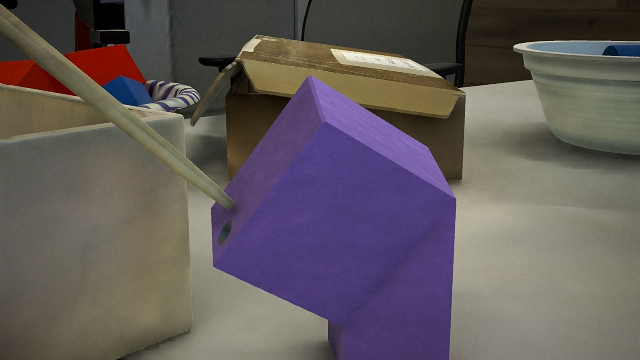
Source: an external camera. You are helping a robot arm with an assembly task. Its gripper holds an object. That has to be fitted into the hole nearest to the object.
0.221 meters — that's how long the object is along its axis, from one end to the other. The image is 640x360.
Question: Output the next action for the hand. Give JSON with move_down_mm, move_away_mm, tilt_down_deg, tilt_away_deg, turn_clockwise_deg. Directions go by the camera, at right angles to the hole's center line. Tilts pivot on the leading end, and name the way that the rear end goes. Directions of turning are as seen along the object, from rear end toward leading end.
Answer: {"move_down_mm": 6.3, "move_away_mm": -0.2, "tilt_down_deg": 11, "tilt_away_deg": 1, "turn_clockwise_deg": 0}
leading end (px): (232, 206)
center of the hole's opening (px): (224, 232)
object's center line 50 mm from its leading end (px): (56, 64)
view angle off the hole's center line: 71°
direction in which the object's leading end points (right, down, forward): [0.69, 0.61, 0.39]
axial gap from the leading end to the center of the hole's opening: 0.12 cm
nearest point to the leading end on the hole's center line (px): (220, 230)
